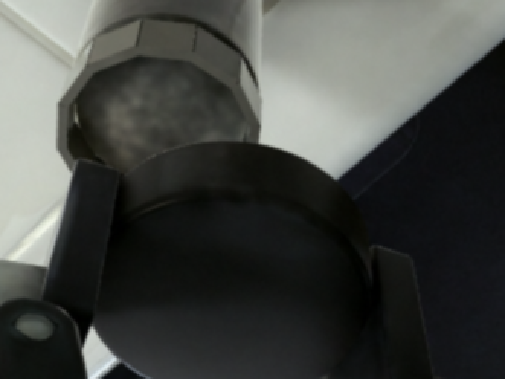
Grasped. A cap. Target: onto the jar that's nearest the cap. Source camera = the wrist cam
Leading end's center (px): [230, 251]
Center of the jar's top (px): [157, 139]
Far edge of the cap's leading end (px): [217, 346]
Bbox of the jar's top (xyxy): [56, 47, 258, 220]
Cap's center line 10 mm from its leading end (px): [226, 294]
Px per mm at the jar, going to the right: 5.2
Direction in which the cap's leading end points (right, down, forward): [0.08, -0.65, 0.75]

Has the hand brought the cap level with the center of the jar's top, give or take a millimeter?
No
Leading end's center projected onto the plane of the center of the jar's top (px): [236, 135]
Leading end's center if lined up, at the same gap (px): [139, 254]

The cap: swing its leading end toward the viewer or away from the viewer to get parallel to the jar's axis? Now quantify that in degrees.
Away, 4 degrees

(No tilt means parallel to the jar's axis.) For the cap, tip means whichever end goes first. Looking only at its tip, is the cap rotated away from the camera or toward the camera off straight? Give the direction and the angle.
Toward the camera, 4°

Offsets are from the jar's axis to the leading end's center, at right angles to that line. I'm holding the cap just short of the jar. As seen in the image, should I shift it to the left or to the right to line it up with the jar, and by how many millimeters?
To the left, 14.9 mm

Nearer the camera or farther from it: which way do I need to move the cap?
Farther from it.

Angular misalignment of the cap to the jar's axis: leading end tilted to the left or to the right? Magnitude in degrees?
Right, 1 degree
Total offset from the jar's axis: 1.51 cm
